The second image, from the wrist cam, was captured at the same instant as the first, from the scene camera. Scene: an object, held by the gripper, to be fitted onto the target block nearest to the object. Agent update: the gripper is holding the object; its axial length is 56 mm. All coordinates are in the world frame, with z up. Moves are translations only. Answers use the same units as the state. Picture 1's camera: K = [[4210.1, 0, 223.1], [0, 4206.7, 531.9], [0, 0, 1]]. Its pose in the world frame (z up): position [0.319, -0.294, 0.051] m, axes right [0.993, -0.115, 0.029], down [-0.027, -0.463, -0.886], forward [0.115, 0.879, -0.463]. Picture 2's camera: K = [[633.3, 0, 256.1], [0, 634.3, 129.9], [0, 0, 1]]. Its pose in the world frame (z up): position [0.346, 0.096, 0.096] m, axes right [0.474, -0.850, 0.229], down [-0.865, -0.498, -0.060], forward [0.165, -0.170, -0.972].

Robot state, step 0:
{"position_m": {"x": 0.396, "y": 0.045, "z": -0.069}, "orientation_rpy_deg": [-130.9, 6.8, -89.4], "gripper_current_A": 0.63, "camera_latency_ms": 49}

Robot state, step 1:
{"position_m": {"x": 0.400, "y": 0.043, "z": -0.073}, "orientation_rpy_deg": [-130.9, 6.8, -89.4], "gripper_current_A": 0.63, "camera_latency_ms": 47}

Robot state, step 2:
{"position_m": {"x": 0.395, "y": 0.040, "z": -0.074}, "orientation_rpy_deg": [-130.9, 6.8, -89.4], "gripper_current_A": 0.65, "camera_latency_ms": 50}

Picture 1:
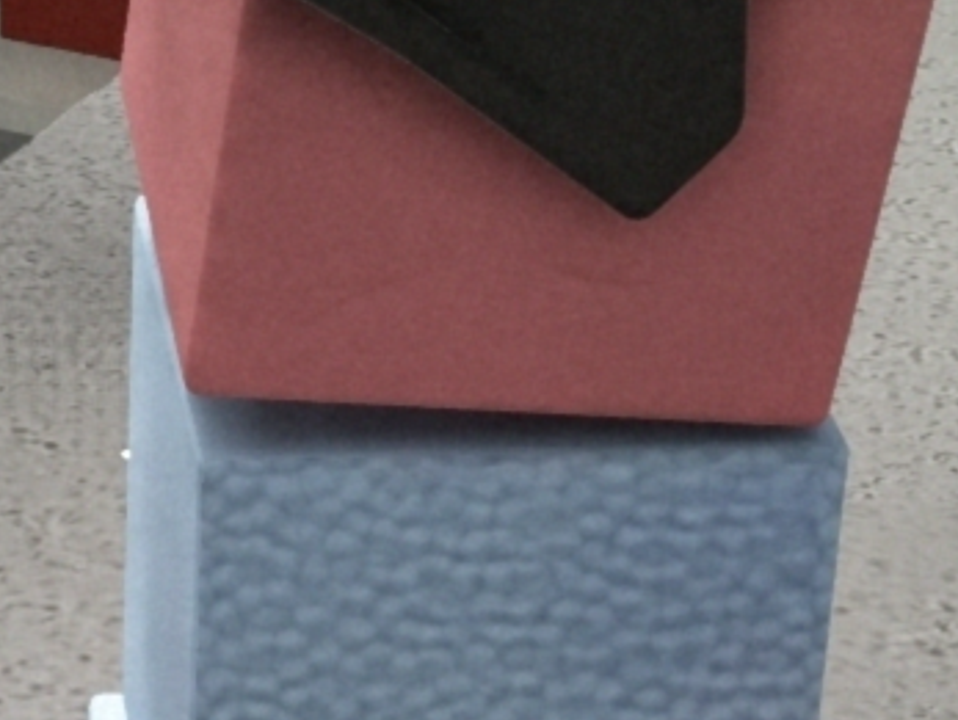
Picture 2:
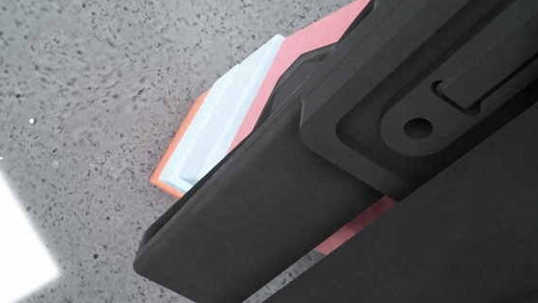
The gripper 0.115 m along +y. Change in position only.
{"x": 0.000, "y": 0.115, "z": 0.000}
